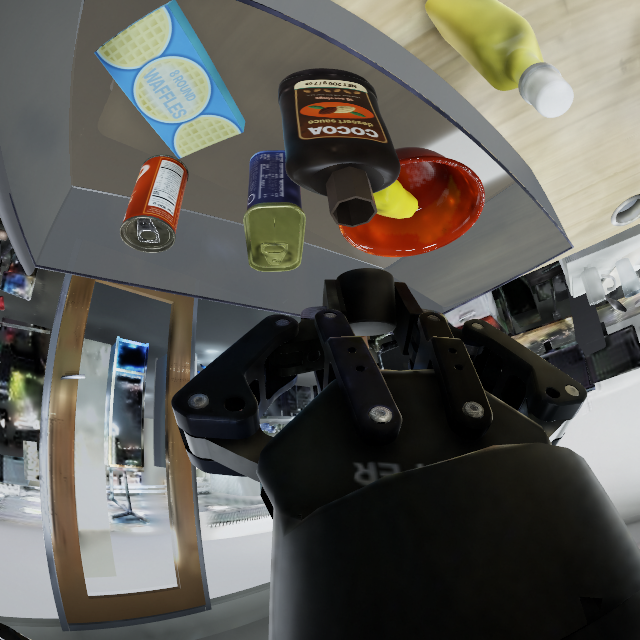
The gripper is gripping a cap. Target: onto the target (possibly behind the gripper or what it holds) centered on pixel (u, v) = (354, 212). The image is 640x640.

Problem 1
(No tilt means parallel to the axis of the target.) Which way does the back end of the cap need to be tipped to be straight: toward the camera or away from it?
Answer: The back end needs to be tipped toward the camera.

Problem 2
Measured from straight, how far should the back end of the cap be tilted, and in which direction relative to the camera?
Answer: 5°, toward the camera

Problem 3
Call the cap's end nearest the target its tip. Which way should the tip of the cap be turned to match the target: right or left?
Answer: Left

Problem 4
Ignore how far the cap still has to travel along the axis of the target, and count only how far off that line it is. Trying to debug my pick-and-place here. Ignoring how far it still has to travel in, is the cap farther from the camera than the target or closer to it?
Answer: Farther
